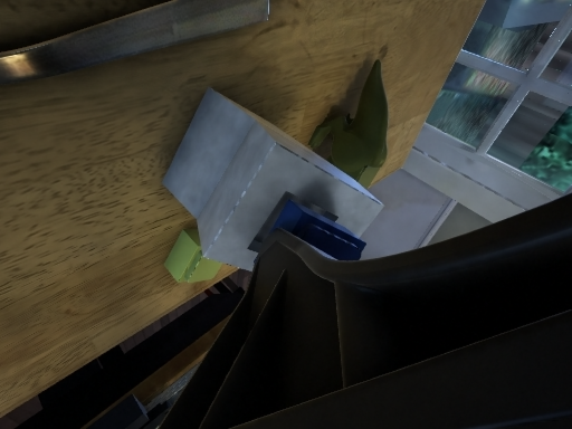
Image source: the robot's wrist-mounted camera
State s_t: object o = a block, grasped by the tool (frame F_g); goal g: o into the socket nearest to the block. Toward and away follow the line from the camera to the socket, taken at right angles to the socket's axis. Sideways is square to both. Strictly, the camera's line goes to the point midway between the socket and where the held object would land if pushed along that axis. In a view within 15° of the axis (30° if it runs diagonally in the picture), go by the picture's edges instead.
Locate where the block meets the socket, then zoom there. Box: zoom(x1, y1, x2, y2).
zoom(210, 130, 380, 300)
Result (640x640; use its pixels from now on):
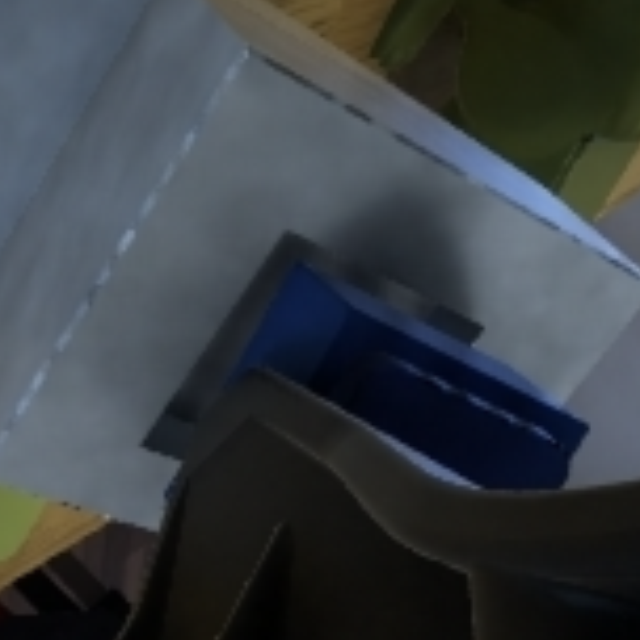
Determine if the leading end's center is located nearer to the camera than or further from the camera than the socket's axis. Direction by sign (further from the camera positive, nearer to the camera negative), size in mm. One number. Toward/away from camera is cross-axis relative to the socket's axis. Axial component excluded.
0.6
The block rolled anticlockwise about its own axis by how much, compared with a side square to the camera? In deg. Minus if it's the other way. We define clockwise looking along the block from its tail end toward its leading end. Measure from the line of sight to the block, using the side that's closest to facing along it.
23
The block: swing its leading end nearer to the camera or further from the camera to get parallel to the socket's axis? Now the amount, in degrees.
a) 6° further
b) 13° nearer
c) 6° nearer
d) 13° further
b
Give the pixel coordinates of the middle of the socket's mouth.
[317, 385]
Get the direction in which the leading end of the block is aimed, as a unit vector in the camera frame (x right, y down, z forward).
[-0.27, -0.30, 0.92]
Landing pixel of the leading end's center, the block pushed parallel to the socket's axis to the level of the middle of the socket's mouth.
[317, 389]
